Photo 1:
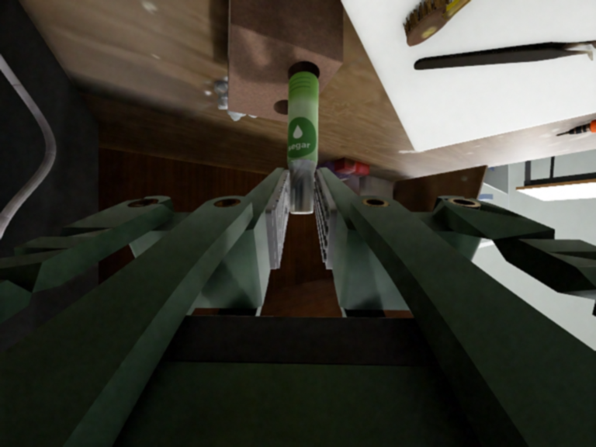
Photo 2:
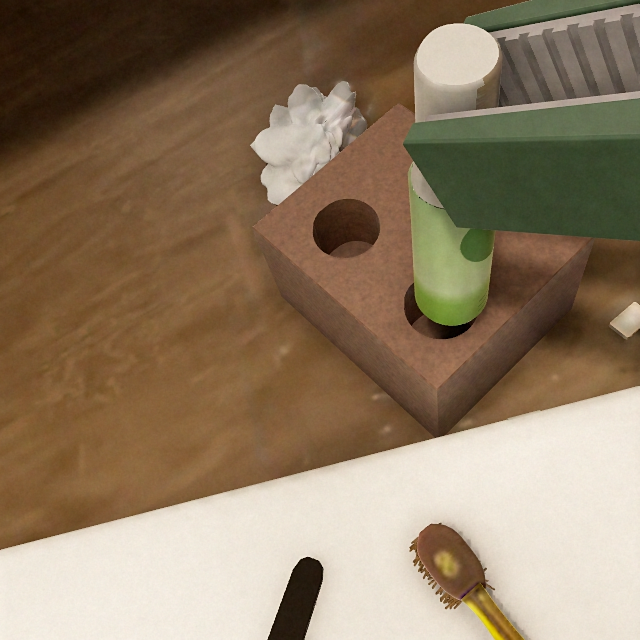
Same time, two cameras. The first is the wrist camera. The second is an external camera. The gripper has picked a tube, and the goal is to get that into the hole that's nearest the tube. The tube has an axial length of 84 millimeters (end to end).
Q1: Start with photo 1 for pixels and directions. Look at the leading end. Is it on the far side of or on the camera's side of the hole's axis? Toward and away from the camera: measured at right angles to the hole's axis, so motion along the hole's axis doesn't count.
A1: Camera's side
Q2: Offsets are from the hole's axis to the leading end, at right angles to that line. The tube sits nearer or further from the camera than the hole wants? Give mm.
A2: Nearer, 2.9 mm.
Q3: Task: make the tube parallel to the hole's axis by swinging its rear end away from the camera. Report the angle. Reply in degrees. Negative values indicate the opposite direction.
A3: 0.9
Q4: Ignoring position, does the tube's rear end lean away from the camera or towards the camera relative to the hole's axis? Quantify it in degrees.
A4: Towards, 0.9°
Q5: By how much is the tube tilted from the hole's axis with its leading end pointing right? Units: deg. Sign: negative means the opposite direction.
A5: -0.3
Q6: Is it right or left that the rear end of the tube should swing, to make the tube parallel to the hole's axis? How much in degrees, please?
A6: Left, 0.3°
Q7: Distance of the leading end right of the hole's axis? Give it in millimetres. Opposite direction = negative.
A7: 0.0
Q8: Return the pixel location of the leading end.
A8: (303,82)
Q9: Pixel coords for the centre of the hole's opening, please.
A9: (303,74)
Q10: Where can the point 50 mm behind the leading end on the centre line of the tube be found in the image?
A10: (303,159)
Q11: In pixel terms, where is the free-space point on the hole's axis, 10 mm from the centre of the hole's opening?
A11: (303,89)
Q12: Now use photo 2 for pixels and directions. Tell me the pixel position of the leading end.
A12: (450,295)
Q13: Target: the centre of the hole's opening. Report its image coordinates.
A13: (440,304)
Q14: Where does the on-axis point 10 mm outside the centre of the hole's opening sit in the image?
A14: (440,287)
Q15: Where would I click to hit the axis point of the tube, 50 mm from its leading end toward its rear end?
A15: (455,184)
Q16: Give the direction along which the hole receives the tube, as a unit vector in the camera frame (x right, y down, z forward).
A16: [0.16, 0.44, 0.88]
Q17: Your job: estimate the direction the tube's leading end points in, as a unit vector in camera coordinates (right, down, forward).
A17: [0.15, 0.43, 0.89]
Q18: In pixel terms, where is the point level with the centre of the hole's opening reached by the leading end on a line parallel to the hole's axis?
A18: (450,307)
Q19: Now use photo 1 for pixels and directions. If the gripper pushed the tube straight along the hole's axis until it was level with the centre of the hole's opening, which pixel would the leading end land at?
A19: (303,71)
